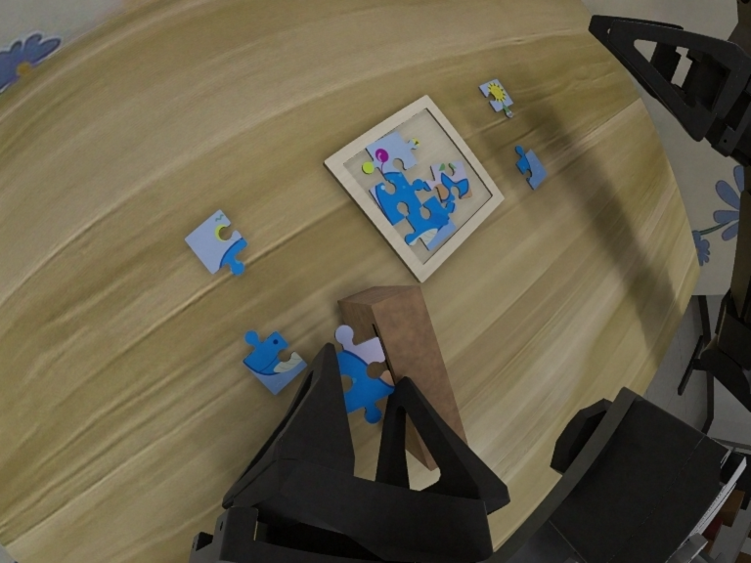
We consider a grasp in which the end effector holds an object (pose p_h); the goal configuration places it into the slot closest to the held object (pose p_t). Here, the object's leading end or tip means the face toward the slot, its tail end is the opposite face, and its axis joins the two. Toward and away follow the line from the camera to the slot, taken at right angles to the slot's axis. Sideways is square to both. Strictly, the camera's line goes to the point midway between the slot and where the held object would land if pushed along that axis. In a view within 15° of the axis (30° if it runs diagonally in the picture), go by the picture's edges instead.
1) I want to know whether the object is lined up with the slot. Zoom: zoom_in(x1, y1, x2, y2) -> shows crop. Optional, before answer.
zoom_in(280, 270, 490, 480)
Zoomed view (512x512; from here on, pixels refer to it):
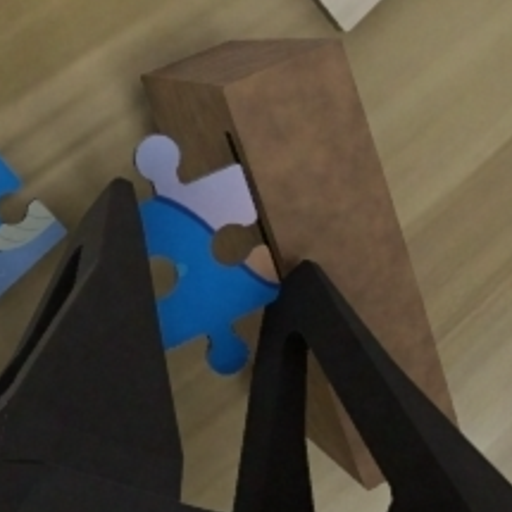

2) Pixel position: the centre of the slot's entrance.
[268, 247]

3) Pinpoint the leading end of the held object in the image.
[260, 230]

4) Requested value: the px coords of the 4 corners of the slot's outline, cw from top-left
[224, 131], [230, 132], [309, 355], [302, 349]

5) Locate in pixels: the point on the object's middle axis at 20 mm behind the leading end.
[170, 269]

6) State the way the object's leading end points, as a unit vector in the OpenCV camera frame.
[0.88, -0.32, 0.35]

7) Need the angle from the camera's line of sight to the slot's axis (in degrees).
73.8 deg

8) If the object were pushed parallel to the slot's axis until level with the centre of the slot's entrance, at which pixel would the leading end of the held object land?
[272, 224]

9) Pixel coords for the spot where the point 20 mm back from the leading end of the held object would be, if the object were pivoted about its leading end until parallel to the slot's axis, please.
[170, 271]

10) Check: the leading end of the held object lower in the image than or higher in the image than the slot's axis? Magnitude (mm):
higher, 4.1 mm

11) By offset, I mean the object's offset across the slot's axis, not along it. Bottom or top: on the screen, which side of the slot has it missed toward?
top

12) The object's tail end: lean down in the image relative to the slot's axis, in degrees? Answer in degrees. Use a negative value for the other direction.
-0.9

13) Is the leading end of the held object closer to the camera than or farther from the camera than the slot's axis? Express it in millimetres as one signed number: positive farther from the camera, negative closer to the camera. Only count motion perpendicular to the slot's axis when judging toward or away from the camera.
-10.2

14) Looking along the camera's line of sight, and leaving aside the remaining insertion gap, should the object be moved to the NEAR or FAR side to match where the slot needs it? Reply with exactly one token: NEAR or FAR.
FAR
